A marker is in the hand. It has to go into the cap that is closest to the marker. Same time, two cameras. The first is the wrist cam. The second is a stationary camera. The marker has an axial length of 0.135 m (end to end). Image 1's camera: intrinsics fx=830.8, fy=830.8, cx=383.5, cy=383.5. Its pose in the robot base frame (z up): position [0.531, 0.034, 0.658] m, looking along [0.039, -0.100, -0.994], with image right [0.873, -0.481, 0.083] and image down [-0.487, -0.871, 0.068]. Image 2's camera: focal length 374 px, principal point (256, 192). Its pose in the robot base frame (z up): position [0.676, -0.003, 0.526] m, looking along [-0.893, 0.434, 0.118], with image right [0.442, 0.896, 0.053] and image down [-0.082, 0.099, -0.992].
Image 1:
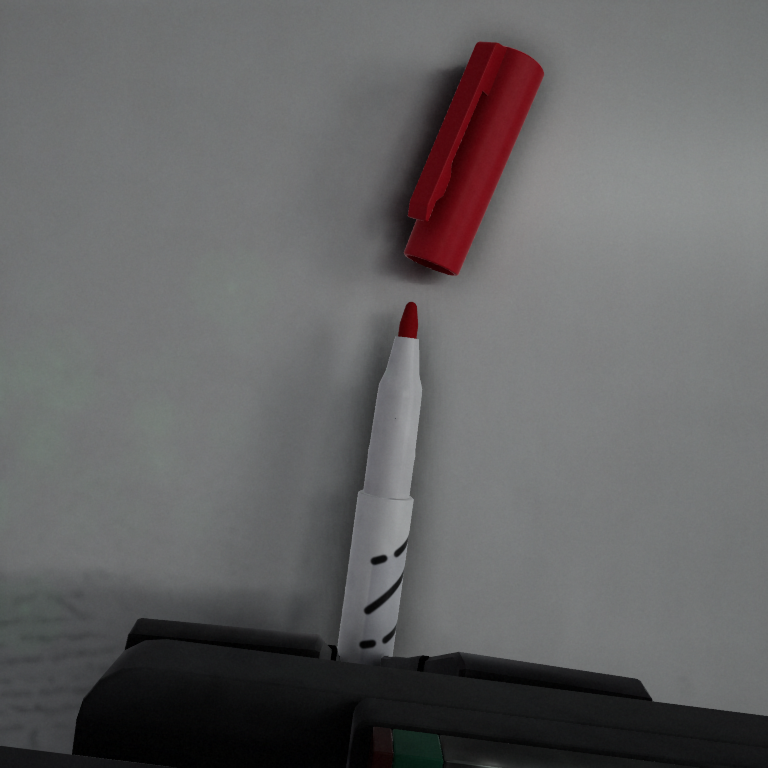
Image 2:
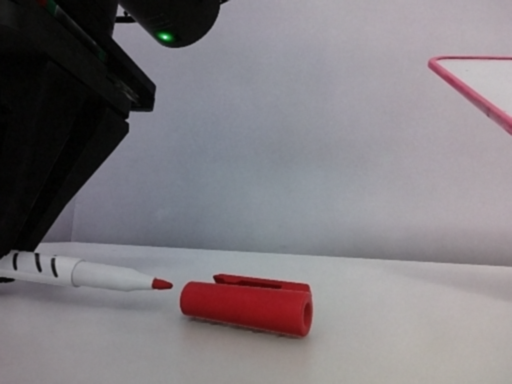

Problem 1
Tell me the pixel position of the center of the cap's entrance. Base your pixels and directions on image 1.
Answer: (430, 265)
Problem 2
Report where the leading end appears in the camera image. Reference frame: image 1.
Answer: (412, 301)
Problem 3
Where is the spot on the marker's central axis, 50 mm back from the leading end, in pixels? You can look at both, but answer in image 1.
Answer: (375, 575)
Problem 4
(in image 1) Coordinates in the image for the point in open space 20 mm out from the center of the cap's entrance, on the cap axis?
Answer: (389, 366)
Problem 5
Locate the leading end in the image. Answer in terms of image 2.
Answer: (172, 286)
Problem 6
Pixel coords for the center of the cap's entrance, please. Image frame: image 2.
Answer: (189, 298)
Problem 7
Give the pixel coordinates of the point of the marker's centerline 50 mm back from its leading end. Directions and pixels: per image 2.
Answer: (44, 268)
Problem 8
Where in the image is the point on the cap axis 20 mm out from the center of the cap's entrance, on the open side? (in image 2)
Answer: (141, 291)
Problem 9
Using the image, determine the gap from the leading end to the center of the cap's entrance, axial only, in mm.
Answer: 7.7 mm
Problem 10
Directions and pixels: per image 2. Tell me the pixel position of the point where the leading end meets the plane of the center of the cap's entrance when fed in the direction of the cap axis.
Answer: (191, 288)
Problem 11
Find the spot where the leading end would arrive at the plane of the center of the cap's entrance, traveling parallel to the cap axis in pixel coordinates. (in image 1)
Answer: (428, 262)
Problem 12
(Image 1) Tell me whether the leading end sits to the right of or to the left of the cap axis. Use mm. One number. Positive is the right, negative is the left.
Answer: -0.6
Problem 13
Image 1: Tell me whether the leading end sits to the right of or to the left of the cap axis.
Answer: Left
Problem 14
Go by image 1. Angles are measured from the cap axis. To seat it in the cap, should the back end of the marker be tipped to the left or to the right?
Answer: left
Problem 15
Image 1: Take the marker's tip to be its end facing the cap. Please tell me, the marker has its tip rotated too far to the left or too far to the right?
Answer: Too far to the left.
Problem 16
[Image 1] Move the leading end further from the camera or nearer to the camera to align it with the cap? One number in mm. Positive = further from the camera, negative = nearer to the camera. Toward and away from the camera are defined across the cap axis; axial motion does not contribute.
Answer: 3.1
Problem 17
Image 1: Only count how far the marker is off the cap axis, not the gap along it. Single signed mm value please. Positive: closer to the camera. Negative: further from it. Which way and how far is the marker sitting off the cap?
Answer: 3.1
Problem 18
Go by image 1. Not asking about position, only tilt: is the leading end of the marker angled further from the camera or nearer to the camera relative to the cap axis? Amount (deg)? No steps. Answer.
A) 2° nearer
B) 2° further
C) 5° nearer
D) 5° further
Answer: B
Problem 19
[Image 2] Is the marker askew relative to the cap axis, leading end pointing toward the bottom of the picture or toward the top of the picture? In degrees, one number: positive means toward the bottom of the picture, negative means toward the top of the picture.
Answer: 1
